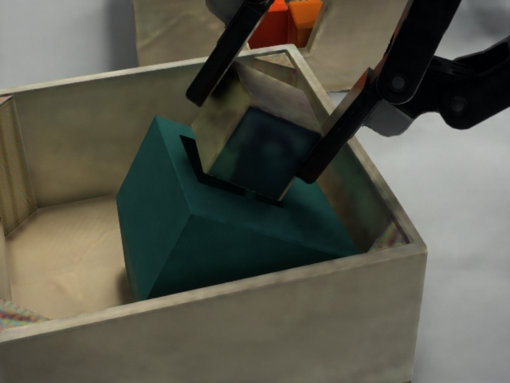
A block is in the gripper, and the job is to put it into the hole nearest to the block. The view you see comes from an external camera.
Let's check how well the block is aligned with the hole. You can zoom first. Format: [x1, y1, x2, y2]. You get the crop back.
[160, 70, 350, 260]
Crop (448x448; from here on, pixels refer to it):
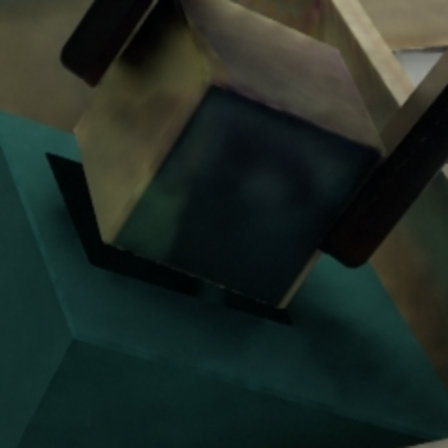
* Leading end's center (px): [175, 219]
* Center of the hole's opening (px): [167, 237]
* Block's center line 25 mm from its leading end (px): [266, 77]
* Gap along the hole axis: 4.2 mm
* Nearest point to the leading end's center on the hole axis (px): [180, 213]
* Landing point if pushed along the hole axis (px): [162, 244]
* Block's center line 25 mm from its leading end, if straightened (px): [256, 67]

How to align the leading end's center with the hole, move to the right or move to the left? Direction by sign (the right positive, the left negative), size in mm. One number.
0.1

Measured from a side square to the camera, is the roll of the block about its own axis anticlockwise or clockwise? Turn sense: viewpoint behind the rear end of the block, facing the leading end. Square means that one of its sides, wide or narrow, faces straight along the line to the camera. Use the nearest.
Anticlockwise

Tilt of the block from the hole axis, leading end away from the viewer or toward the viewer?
Away

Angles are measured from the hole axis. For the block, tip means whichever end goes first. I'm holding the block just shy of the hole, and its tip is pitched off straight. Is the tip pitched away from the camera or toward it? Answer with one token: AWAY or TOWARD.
AWAY

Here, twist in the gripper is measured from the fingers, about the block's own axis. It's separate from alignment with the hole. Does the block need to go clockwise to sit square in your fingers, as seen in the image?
Yes

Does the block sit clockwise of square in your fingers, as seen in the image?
No

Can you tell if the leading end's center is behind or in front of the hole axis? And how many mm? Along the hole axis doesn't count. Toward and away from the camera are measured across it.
In front, 3.1 mm

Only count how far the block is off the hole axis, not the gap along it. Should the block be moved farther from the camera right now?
Yes

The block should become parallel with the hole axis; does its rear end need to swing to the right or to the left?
Left

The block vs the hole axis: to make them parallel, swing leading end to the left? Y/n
No
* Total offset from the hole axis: 3.1 mm
